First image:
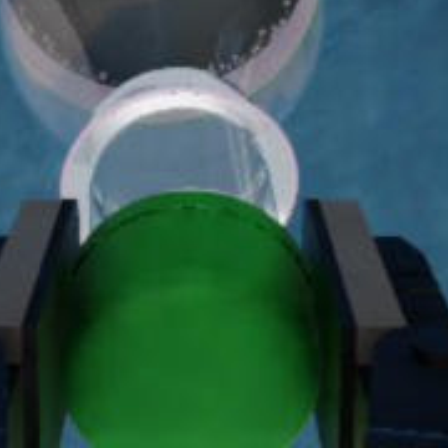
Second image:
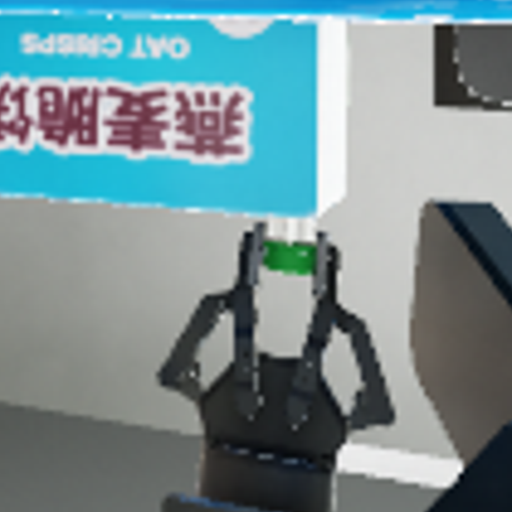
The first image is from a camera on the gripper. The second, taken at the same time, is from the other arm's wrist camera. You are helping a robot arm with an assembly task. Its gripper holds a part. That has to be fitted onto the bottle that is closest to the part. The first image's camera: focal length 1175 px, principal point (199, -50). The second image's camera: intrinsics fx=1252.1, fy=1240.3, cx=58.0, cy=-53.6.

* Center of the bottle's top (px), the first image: (188, 269)
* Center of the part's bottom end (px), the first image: (189, 295)
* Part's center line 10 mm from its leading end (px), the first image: (189, 347)
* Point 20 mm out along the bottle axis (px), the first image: (200, 389)
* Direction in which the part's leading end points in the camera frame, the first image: [-0.01, -0.34, 0.94]
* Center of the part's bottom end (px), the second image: (291, 241)
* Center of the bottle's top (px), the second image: (290, 239)
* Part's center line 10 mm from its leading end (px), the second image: (289, 259)
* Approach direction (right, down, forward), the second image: [0.02, -1.00, 0.05]
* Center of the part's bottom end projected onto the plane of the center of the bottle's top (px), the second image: (291, 238)
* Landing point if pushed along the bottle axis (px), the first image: (188, 284)
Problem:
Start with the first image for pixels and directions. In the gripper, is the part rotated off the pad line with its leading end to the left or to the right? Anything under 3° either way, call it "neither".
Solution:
neither
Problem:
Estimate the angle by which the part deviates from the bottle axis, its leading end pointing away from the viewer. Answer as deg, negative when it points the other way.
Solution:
5
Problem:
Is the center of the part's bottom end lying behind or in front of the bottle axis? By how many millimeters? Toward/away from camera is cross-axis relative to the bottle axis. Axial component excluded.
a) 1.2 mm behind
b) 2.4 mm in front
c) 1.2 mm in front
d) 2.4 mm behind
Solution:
d
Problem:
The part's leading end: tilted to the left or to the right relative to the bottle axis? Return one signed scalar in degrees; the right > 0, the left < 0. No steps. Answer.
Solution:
3
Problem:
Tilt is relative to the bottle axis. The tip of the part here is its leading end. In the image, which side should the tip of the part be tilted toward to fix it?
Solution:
Left
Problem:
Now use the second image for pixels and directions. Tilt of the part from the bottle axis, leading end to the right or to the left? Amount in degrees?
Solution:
4° right
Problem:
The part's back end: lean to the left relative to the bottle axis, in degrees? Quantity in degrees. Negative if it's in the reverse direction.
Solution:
4
